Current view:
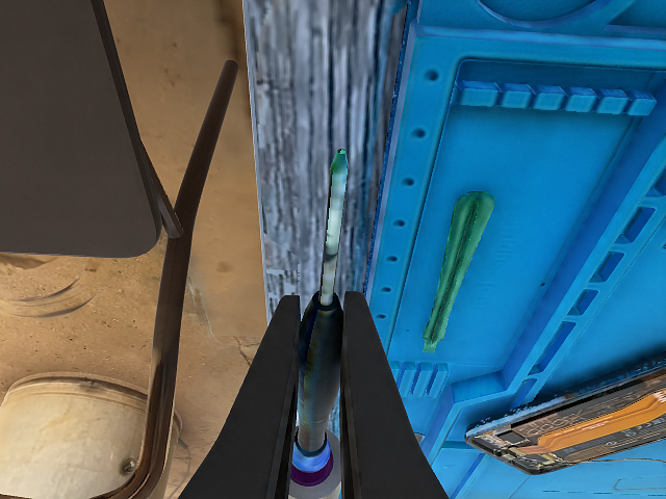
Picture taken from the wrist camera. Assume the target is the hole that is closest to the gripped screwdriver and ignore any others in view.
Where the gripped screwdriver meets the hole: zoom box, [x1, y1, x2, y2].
[250, 359, 390, 499]
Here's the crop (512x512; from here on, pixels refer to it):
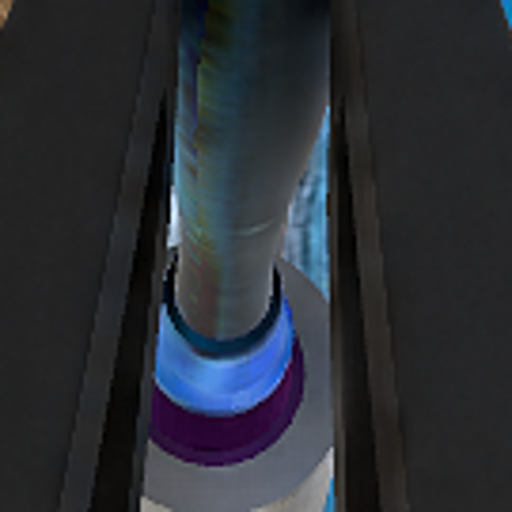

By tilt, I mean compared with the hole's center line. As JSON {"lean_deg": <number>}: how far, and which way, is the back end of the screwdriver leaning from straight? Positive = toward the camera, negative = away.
{"lean_deg": 4}
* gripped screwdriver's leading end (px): [217, 340]
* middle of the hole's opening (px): [214, 370]
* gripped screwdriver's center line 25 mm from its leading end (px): [229, 233]
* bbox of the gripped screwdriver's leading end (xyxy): [143, 265, 292, 419]
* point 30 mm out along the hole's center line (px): [231, 219]
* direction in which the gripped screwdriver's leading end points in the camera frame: [-0.07, 0.64, 0.77]
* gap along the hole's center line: 8 mm
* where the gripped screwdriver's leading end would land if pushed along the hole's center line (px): [214, 374]
